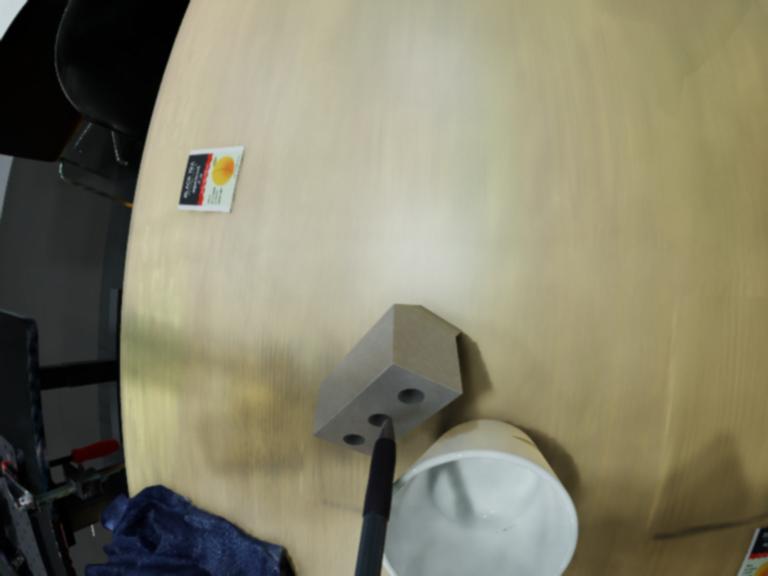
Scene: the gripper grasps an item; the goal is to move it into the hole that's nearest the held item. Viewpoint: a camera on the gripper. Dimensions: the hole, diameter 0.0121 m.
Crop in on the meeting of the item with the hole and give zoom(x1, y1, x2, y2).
zoom(350, 390, 460, 500)
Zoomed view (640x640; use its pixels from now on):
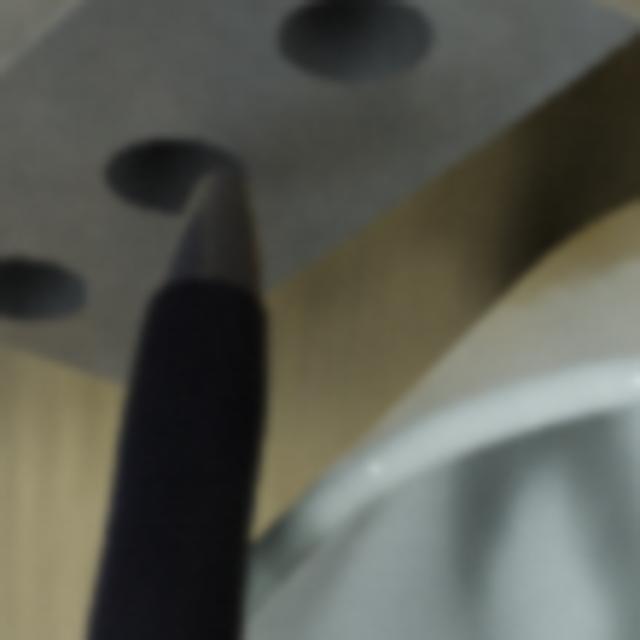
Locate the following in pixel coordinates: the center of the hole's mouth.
[176, 177]
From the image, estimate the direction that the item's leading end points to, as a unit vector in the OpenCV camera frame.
[0.11, -0.51, 0.86]
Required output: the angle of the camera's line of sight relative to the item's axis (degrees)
50
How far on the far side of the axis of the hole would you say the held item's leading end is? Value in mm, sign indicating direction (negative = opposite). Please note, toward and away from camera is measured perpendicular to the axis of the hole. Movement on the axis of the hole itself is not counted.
-1.4
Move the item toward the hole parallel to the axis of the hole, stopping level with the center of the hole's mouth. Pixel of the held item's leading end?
[225, 170]
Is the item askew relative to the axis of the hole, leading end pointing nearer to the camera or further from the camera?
further
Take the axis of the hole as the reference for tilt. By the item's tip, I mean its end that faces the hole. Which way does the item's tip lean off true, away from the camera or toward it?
Away
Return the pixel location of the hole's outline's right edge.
[248, 179]
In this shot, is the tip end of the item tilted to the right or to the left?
It's tilted to the right.
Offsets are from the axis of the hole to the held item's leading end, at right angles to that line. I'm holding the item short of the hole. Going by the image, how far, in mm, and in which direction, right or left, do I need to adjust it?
4.1 mm, left
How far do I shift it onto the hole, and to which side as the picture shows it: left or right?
4.1 mm to the left
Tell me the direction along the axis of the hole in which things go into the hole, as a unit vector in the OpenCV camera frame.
[0.03, -0.63, 0.78]
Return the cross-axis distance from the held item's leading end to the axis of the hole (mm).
4.3
